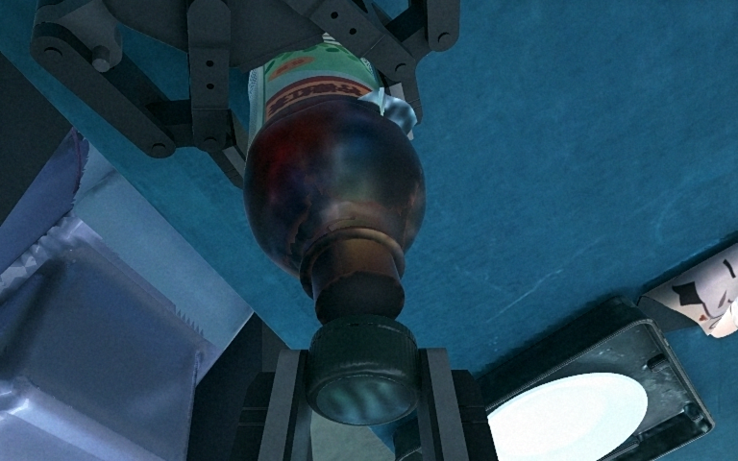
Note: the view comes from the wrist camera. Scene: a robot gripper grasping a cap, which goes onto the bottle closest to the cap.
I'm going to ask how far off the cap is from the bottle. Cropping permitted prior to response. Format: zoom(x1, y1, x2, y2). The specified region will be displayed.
zoom(220, 220, 440, 440)
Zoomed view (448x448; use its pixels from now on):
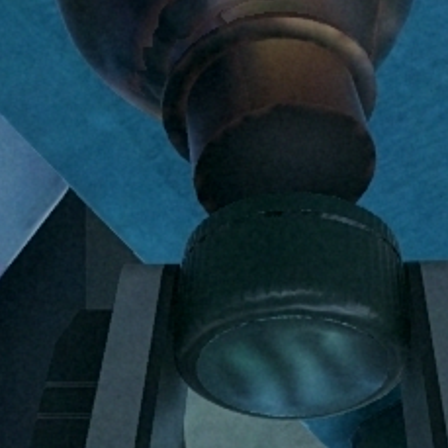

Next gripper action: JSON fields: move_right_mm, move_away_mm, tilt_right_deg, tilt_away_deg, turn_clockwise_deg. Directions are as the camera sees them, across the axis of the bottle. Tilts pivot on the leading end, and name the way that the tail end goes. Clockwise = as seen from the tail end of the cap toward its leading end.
{"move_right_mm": 1.7, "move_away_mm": -5.3, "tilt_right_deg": 10, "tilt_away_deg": -4, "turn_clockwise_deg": 0}
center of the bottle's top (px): (286,172)
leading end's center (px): (292,259)
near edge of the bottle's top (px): (271,104)
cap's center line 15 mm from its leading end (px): (293,364)
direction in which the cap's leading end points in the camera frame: [-0.01, -0.67, 0.74]
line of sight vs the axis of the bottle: 45°
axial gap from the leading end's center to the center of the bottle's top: 10.4 mm
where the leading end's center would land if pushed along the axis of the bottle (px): (280,201)
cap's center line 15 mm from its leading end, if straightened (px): (312,355)
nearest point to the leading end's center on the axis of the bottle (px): (299,229)
